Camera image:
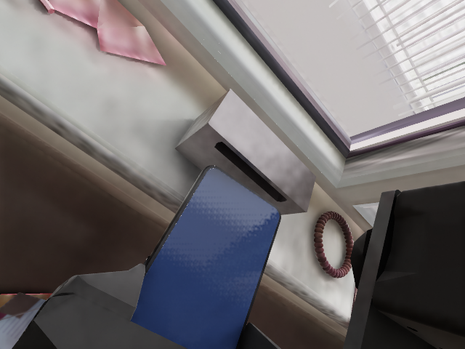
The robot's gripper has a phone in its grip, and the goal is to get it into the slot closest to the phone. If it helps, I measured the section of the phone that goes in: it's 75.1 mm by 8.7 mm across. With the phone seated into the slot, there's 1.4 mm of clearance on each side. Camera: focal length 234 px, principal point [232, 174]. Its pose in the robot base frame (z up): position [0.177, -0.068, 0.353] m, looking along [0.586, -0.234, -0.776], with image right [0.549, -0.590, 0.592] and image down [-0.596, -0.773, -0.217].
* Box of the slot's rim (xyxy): [215, 141, 285, 201]
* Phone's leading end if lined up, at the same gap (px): [248, 183]

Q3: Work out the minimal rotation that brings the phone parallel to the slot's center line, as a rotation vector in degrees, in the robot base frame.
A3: [0, 0, 1]

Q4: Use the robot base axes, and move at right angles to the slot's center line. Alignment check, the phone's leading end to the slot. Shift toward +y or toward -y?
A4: +y

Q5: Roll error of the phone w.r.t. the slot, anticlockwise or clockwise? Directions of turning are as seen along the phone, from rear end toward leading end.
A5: Anticlockwise
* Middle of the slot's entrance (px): [252, 174]
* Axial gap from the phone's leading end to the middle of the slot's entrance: 9.4 mm
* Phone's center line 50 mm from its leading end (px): [220, 244]

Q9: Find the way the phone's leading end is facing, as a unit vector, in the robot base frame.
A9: [0.97, 0.23, -0.01]

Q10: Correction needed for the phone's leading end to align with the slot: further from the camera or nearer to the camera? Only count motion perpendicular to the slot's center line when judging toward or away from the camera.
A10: Nearer

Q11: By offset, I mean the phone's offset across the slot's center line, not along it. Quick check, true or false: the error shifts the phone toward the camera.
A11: False
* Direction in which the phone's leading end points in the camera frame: [0.39, -0.76, 0.52]

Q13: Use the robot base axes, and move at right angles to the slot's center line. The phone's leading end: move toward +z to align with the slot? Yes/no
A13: Yes

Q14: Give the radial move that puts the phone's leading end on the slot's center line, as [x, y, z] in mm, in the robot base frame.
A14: [-0.9, 3.4, 5.9]
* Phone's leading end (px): [246, 187]
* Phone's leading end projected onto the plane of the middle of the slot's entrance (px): [250, 178]
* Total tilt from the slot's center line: 1.3 deg
